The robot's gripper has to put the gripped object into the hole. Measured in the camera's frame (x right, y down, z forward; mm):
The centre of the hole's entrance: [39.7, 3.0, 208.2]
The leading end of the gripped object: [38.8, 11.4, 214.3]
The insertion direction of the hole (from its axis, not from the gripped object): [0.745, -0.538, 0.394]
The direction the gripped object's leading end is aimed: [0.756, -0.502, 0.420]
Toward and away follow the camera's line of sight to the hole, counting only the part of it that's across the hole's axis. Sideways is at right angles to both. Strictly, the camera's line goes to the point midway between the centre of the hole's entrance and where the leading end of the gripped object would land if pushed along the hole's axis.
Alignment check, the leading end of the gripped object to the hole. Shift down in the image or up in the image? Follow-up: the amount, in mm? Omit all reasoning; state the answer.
5.0 mm up
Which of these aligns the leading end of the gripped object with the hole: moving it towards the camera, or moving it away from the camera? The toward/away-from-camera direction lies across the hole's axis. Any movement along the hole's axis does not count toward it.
Towards
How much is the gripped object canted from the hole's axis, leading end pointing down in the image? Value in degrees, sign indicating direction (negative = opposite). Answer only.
2
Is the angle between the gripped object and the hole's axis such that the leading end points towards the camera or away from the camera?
Away
